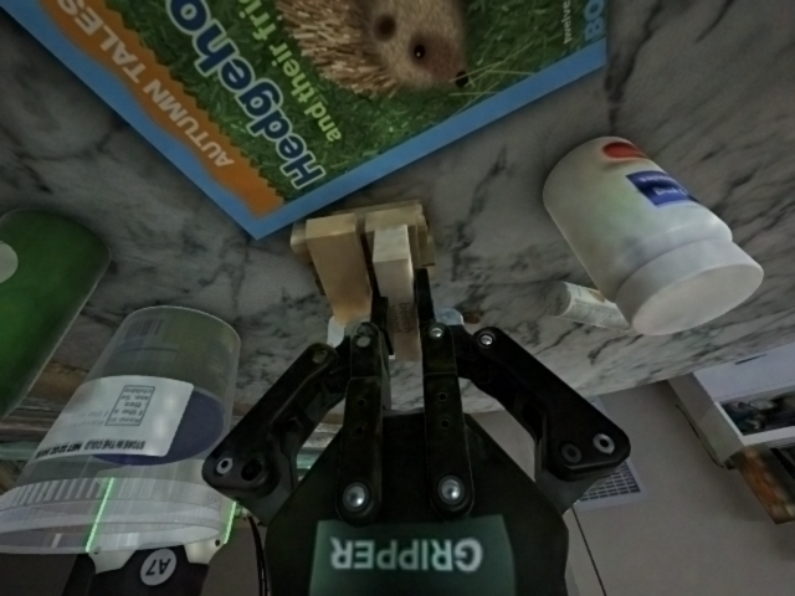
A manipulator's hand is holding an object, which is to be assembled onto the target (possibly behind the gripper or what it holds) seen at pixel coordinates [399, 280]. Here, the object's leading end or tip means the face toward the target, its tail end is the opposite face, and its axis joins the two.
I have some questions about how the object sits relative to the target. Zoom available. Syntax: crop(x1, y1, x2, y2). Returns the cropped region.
crop(280, 150, 510, 380)
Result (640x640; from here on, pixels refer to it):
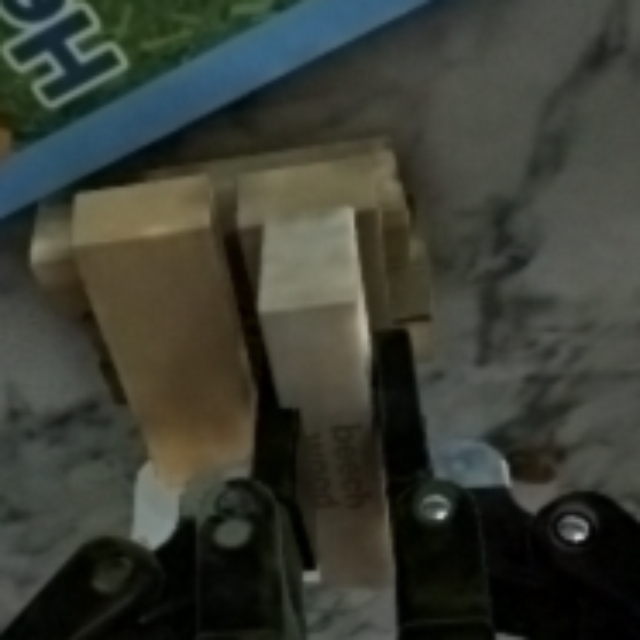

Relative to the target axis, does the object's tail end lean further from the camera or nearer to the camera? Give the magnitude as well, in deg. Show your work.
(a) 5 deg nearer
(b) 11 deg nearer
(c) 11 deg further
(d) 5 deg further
If it were straight, the object would be seen about 48° from end-on
It's seen about 43° from end-on
Its tail end leans 48 - 43 = 5° nearer to the camera, so its leading end points further from the camera
Final answer: a

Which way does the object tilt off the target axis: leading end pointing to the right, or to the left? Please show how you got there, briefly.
Leading end at [335, 372]
20 mm back along its center line: [335, 447]
If it were straight, that would be at [346, 453]
The difference has a component of 10.4 px to the left
At about 5.52 px/mm, that's 10.4 / 5.52 = 1.9 mm
Its tail end leans asin(1.9 / 20) = 5° that way, so its leading end points to the right
Final answer: Right

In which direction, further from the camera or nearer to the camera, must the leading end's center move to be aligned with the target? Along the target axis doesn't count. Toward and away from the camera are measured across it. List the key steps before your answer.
Leading end at [335, 372], target at [332, 362]
Gap along the axis ≈ 6.7 mm
Pushed straight on, it lands at [331, 347]
Its miss has a component of 15.1 px nearer to the camera
Scale that way ≈ 3.39 px/mm
Offset = 15.1 / 3.39 = 4.5 mm
Final answer: Further
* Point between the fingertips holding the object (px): [340, 373]
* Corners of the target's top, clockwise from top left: [233, 227], [381, 203], [404, 462], [296, 478]
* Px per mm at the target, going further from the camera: 3.3
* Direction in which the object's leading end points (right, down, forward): [0.00, -0.71, 0.71]
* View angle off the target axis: 47 deg
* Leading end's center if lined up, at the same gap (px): [335, 387]
